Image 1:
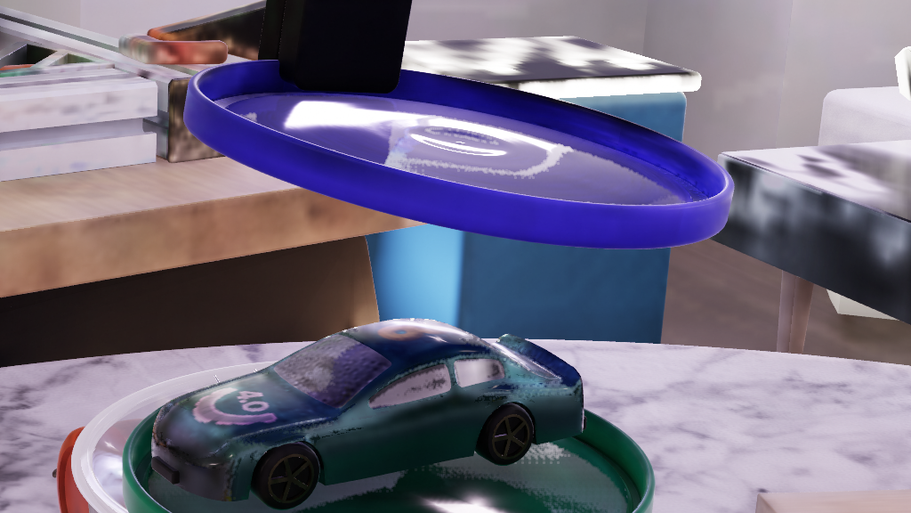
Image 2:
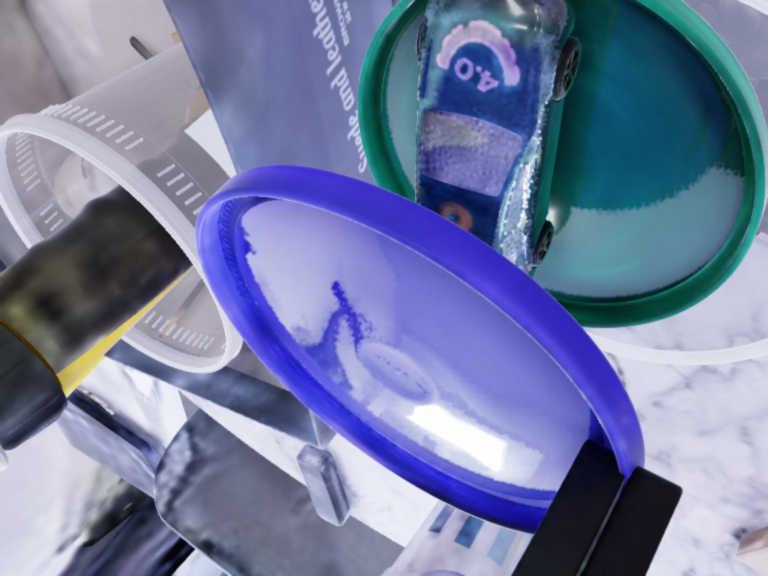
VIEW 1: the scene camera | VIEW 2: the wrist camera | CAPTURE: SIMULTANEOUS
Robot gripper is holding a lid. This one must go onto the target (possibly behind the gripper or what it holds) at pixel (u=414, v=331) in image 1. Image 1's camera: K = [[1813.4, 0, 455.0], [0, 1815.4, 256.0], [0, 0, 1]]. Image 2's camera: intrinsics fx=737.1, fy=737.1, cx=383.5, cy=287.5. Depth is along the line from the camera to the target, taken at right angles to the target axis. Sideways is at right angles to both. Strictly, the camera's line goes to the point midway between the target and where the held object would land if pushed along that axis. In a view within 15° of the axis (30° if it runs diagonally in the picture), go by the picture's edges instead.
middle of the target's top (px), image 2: (451, 225)
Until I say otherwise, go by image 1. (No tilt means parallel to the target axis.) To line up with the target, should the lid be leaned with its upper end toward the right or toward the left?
Its upper end should be leaned toward the left.
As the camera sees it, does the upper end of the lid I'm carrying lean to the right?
Yes
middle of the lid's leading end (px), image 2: (409, 353)
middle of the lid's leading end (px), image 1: (455, 167)
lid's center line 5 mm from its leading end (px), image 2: (393, 374)
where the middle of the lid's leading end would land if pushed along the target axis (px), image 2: (471, 267)
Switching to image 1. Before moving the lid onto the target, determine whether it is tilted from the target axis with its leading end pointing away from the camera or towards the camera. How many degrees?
towards, 0.9°
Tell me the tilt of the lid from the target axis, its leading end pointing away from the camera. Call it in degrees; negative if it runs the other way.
-0.9
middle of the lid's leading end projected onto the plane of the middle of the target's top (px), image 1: (444, 315)
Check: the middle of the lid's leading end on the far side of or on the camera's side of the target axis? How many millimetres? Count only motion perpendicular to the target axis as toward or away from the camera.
far side, 9.1 mm
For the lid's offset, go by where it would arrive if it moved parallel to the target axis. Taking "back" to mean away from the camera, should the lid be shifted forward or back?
forward
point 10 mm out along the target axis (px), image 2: (425, 258)
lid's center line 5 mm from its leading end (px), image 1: (461, 137)
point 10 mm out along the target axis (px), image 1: (418, 271)
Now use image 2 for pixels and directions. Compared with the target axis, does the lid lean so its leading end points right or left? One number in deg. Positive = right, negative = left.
0.4
